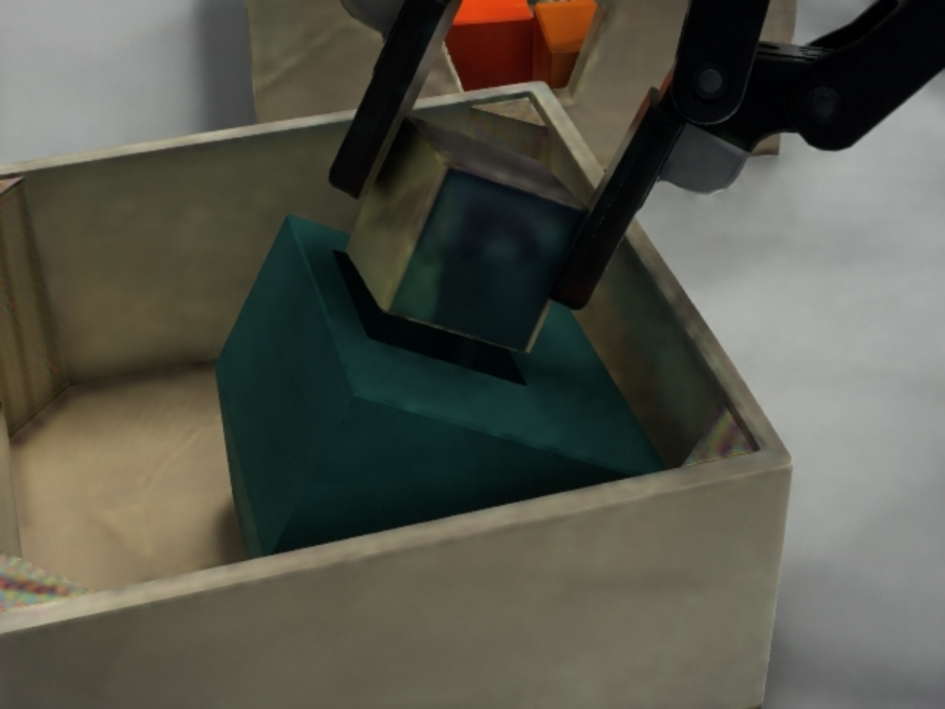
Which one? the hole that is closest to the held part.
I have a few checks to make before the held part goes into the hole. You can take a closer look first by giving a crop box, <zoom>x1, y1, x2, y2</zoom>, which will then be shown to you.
<zoom>190, 30, 610, 450</zoom>
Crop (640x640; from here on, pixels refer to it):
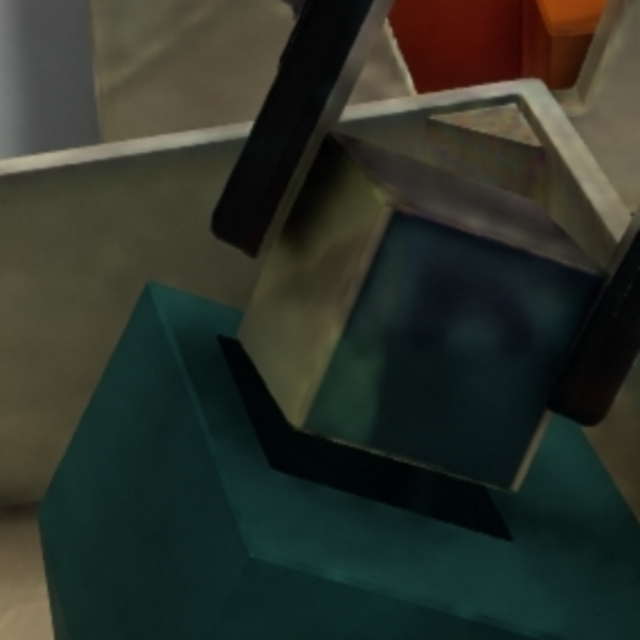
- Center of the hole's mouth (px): [362, 436]
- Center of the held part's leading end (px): [372, 415]
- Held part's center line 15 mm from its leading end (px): [422, 299]
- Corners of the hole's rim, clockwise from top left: [214, 332], [442, 407], [515, 543], [270, 469]
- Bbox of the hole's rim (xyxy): [214, 332, 515, 543]
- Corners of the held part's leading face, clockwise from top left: [232, 336], [446, 402], [518, 497], [288, 429]
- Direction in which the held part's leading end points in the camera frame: [-0.39, 0.88, 0.29]
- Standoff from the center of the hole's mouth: 4 mm
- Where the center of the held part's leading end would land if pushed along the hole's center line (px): [356, 444]
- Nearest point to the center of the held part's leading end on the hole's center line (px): [377, 406]
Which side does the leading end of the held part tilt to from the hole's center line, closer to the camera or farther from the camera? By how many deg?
6° closer
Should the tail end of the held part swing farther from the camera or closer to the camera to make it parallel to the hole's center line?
Closer
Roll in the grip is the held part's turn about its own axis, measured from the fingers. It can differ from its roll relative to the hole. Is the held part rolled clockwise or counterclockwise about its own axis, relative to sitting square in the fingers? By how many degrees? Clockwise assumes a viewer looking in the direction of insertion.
25° counterclockwise
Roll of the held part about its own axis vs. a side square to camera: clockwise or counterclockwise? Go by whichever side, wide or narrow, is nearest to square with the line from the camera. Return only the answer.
Counterclockwise
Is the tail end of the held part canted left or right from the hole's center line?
Left
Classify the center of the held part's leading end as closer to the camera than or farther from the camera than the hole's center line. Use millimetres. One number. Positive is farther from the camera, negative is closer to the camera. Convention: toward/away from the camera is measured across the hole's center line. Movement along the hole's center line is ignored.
-3
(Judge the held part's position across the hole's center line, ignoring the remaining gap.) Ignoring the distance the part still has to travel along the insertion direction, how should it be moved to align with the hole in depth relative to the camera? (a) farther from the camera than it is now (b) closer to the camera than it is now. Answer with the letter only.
a
